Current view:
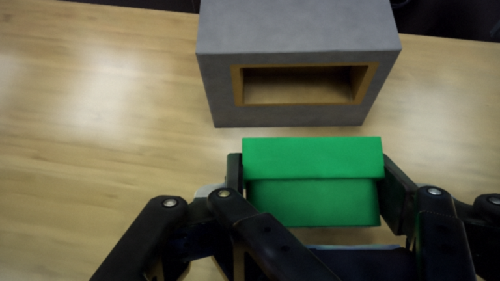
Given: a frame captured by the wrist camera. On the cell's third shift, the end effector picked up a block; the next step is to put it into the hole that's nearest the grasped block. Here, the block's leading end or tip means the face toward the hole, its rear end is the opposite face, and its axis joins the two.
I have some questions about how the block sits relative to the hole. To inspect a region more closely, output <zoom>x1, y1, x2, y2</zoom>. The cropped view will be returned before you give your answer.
<zoom>160, 31, 410, 281</zoom>
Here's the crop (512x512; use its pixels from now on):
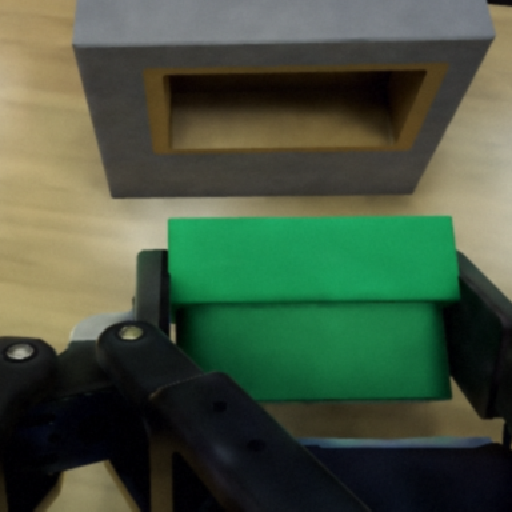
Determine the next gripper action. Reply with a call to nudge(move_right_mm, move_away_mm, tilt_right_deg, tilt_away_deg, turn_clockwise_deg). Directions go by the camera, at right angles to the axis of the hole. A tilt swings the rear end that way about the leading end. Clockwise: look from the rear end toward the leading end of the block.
nudge(-0.3, 0.0, 1, -11, -3)
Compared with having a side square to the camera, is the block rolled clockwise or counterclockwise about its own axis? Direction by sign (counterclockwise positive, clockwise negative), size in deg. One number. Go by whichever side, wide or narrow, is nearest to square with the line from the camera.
-11
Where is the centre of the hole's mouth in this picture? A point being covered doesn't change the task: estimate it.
(287, 112)
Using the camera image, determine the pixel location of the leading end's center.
(298, 235)
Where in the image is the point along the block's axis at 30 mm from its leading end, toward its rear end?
(306, 361)
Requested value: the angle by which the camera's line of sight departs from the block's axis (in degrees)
75 degrees
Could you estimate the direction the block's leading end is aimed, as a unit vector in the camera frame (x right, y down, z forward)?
[-0.01, -0.96, 0.28]
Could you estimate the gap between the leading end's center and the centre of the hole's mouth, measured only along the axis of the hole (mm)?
36 mm
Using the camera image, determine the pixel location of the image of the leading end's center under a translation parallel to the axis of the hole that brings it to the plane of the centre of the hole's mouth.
(288, 112)
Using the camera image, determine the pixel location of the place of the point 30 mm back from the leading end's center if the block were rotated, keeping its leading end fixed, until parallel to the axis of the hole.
(308, 356)
